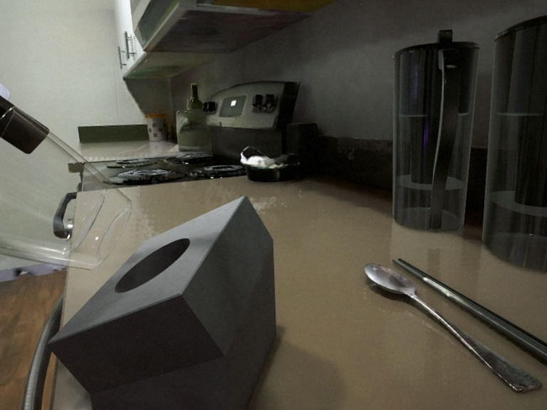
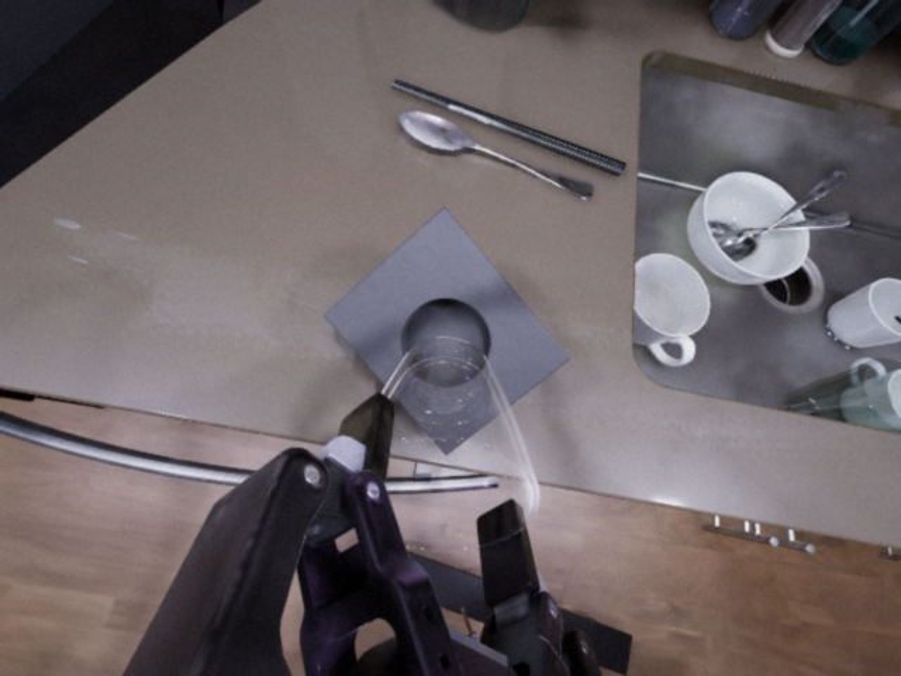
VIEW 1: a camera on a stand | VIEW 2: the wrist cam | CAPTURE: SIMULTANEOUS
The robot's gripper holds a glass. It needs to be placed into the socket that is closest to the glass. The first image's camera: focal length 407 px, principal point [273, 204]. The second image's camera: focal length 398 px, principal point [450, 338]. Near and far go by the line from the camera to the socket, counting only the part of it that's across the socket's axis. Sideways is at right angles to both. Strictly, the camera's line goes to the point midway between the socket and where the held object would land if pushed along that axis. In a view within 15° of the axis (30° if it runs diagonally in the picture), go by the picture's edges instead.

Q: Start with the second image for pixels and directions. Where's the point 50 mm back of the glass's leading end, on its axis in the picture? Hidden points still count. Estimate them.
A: [442, 446]
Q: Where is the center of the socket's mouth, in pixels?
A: [445, 343]
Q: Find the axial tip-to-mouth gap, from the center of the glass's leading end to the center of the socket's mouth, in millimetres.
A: 29 mm
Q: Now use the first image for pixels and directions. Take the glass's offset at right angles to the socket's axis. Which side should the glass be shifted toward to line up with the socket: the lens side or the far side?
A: the far side
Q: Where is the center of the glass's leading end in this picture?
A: [112, 235]
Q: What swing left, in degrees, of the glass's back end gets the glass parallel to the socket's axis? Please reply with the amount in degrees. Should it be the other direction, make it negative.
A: -27
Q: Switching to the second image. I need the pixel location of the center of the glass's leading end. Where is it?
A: [444, 370]
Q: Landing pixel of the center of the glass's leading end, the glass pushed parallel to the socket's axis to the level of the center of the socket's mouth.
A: [448, 359]
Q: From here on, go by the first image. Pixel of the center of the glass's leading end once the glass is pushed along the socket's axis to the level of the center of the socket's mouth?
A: [141, 273]
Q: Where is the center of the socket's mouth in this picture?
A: [153, 263]
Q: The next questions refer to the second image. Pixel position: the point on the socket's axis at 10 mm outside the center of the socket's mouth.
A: [444, 346]
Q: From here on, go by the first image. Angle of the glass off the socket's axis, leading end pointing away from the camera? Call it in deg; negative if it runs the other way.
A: +7
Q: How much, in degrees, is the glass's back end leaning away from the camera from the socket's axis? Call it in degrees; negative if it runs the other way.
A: -7
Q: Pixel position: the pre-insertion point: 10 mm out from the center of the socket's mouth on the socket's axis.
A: [143, 251]
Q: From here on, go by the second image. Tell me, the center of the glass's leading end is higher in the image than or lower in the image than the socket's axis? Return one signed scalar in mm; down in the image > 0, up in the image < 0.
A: +9
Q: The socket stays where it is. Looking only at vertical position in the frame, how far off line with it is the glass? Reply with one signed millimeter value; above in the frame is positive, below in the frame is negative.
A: -9 mm
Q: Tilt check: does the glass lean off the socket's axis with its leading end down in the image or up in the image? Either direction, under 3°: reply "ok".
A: up
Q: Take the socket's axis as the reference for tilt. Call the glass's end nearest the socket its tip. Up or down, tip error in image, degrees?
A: Up 27°
